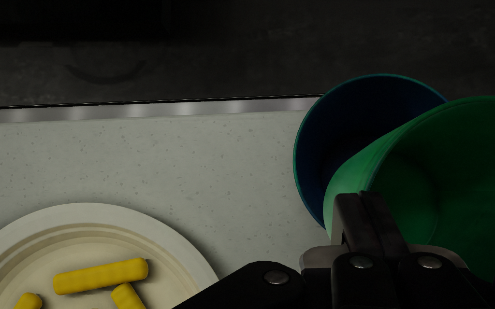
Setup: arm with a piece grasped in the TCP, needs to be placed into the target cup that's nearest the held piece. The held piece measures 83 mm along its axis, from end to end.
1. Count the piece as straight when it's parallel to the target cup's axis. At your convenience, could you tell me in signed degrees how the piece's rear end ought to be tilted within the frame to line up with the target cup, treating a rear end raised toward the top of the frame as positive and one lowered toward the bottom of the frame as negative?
+6.7°
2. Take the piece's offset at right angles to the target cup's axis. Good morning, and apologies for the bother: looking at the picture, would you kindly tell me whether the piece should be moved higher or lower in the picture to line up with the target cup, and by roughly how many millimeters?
Higher, by 21 mm
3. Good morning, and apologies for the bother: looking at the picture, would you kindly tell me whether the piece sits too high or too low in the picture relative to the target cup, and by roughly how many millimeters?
Too low, by 21 mm
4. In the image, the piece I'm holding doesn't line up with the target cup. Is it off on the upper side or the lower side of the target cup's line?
lower
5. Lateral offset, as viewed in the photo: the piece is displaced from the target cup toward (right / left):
Left
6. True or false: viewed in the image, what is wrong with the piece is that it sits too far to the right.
False
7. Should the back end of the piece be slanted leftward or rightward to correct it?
It should be slanted leftward.
